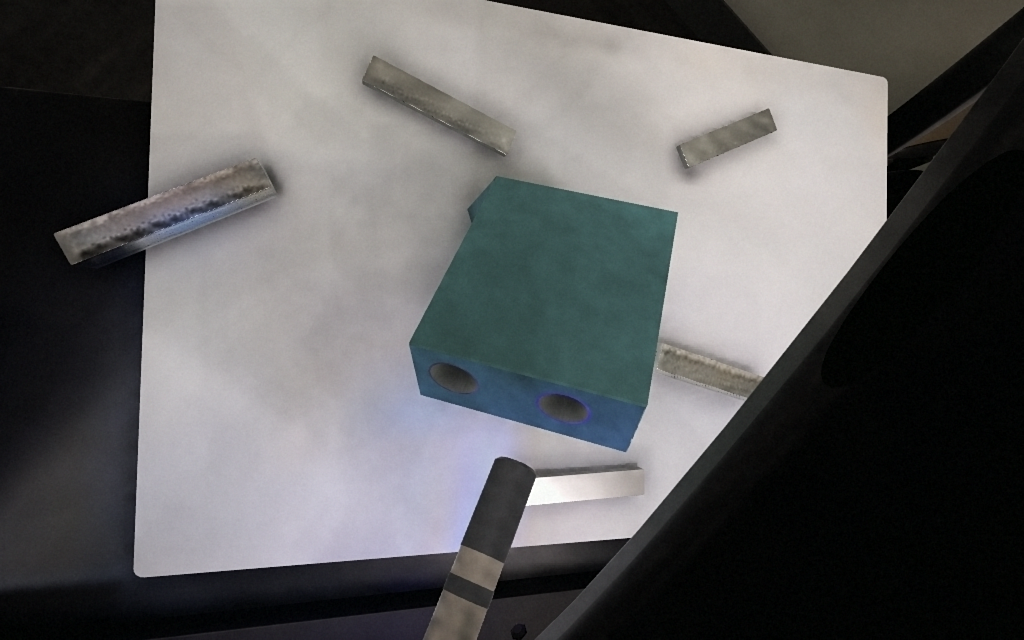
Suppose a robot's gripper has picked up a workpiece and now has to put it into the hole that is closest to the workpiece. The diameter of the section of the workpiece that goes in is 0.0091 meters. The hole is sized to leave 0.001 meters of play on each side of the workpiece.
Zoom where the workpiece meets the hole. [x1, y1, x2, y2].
[330, 280, 650, 600]
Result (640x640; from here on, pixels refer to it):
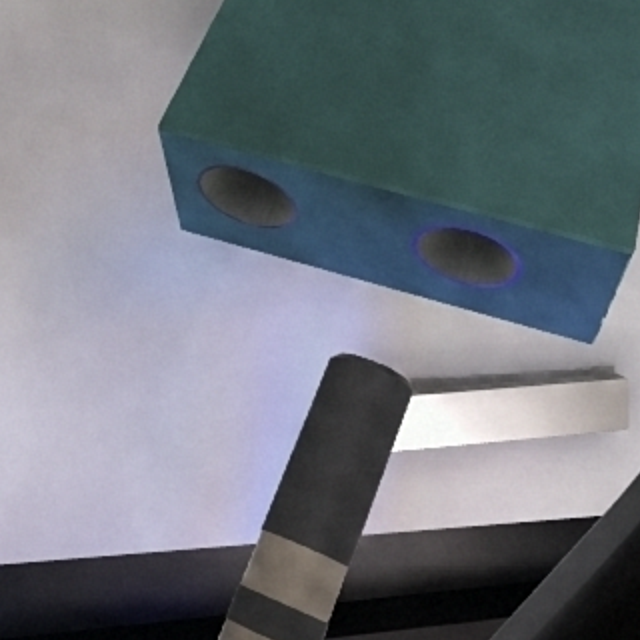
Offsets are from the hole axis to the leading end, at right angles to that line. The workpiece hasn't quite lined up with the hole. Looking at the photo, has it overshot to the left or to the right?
It has overshot to the left.
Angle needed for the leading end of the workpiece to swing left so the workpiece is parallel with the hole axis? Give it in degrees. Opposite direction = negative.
+4
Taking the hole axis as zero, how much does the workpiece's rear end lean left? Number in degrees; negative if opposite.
+4
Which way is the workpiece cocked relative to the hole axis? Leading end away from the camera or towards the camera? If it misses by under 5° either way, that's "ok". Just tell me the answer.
Towards
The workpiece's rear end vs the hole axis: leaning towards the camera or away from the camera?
Away
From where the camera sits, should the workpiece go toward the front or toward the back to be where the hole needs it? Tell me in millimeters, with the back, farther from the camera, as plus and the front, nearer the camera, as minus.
-1.8 mm
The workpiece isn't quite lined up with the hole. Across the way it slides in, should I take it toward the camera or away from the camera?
toward
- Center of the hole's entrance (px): [466, 257]
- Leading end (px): [373, 369]
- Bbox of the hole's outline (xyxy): [416, 228, 517, 285]
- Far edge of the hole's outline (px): [458, 280]
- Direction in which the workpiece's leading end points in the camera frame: [0.37, -0.82, 0.43]
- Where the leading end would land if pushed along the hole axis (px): [411, 248]
